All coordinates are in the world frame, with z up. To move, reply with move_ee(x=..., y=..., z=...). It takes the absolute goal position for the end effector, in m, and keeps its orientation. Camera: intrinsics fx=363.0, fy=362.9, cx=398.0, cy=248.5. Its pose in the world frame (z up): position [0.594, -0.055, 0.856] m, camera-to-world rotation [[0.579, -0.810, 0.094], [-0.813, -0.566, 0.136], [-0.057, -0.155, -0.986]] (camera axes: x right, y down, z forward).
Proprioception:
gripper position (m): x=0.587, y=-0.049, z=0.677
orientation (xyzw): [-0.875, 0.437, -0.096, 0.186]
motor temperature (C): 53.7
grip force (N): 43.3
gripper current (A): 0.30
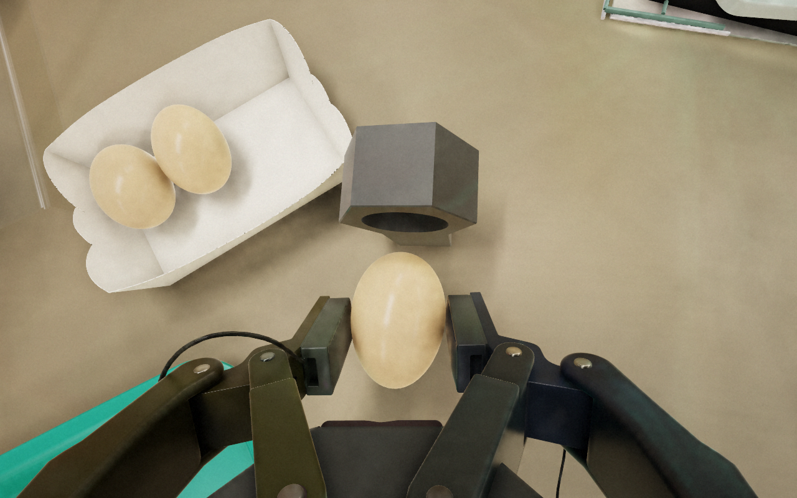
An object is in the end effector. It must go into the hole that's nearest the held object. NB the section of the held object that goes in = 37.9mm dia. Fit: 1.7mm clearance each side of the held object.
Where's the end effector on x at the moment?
0.587 m

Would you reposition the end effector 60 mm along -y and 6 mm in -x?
move_ee(x=0.581, y=-0.109, z=0.677)

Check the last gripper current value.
0.30 A
